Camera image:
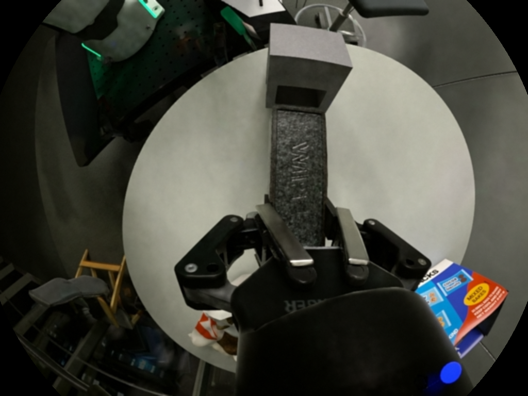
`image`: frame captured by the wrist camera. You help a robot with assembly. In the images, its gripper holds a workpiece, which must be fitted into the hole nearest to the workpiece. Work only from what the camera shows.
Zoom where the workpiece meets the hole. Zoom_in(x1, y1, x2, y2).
zoom_in(170, 80, 410, 320)
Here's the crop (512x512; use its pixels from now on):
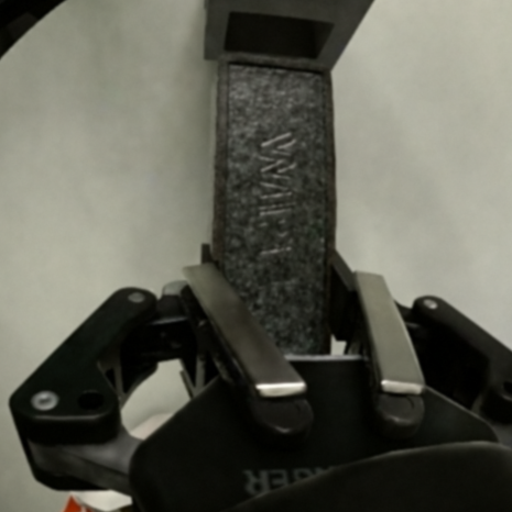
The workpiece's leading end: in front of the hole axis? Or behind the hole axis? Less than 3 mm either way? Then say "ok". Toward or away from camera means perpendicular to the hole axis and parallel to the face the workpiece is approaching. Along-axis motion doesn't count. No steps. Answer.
in front
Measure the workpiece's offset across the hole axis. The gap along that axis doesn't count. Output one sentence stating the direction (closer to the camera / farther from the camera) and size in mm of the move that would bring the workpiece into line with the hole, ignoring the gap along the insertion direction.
Move it 8.5 mm farther from the camera.
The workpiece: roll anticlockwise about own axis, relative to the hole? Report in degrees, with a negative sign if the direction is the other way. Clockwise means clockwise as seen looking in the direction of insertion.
-1
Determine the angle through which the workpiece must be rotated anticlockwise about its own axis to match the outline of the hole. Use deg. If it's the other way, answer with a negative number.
1
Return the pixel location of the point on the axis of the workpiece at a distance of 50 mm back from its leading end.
x=269, y=180
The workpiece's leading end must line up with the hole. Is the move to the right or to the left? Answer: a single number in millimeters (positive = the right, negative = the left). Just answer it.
4.9
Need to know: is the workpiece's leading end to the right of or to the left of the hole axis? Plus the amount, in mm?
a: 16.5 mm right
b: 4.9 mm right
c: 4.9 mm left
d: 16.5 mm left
c
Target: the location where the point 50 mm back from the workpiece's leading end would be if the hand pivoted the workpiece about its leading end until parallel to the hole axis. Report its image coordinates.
x=271, y=177
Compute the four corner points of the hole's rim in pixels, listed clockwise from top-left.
x=229, y=11, x=335, y=23, x=316, y=59, x=223, y=50
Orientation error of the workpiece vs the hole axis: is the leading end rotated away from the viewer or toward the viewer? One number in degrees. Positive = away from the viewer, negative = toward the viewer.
-5
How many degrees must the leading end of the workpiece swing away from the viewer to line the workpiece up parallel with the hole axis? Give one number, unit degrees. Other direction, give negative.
5
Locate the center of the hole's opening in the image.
x=277, y=36
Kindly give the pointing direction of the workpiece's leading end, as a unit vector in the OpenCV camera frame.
[0.03, -1.00, 0.04]
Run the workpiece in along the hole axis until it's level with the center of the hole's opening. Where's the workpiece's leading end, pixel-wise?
x=266, y=26
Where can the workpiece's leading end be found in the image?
x=268, y=72
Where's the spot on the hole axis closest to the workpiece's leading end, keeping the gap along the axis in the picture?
x=279, y=82
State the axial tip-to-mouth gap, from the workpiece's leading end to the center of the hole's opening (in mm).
27.3 mm
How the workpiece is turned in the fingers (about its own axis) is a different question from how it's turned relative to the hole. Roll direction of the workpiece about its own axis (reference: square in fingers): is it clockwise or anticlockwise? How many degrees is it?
clockwise, 2 degrees
